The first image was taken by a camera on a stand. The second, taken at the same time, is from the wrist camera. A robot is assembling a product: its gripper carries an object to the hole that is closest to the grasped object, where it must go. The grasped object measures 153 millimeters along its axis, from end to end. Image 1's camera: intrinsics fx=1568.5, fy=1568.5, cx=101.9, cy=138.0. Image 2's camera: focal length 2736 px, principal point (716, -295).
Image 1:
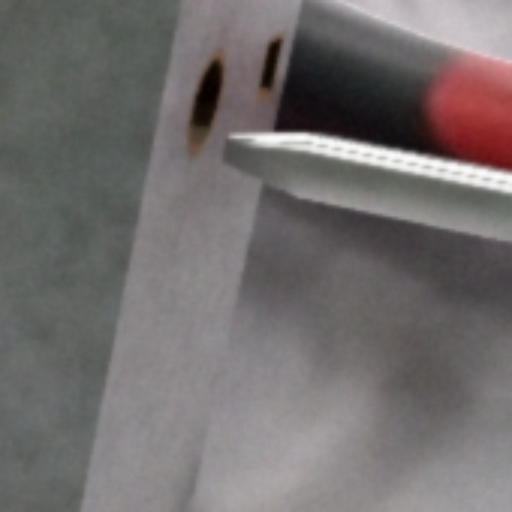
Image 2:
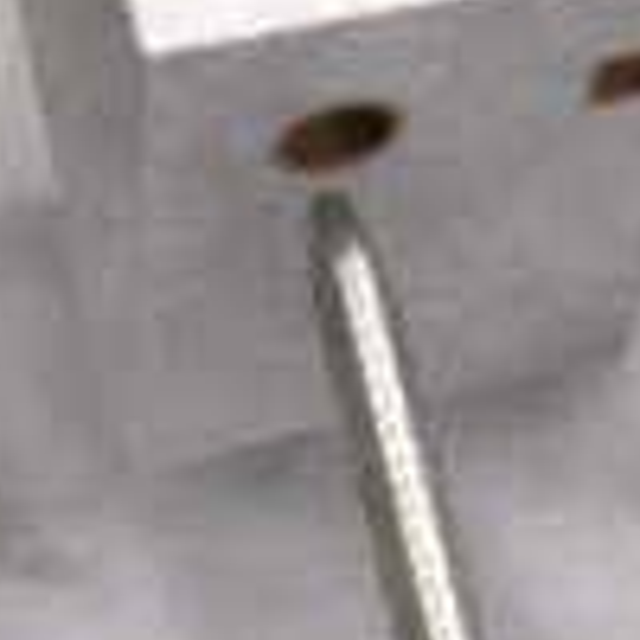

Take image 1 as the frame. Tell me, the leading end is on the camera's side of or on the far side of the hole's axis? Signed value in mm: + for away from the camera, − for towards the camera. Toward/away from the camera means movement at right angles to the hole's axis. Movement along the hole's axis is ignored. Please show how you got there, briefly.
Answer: Image 1: leading end at (228, 149), hole at (206, 102)
Image 2: leading end at (327, 199), hole at (338, 137)
Let g be the gap along the axis, d the offset away from image 1's camera, and s the offset downward in image 1
s ≈ 3.0 mm
In image 1 it looks 2.5 mm out along the axis: 0.97 g + 0.24 d = 2.5
In image 2 it looks -1.7 mm across the axis (right is positive): 0.9 d - 0.44 s = -1.7
Solving: g = 2.7 mm, d = -0.4 mm
Answer: -0.4
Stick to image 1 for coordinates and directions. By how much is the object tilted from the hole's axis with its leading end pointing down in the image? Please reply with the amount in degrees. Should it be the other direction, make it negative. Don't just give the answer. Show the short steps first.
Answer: Leading end at (228, 149)
10 mm back along its center line: (355, 175)
If it were straight, that would be at (354, 183)
The difference has a component of 8.4 px up in the image
At about 13.44 px/mm, that's 8.4 / 13.44 = 0.6 mm
Its back end leans asin(0.6 / 10) = 3° that way, so its leading end points down in the image
Answer: +3
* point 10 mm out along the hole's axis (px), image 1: (331, 135)
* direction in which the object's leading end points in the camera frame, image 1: [-0.92, -0.19, 0.35]
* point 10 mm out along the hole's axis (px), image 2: (379, 279)
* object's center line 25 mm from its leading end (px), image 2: (422, 569)
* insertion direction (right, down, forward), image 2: [-0.32, -0.78, 0.54]
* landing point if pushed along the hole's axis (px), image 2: (317, 162)
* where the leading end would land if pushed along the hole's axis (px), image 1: (195, 140)
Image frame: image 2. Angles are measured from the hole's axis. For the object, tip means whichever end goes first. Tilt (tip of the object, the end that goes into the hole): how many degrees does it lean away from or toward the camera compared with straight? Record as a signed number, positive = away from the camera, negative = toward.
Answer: 5°
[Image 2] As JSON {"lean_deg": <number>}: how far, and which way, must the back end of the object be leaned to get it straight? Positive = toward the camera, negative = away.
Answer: {"lean_deg": -5}
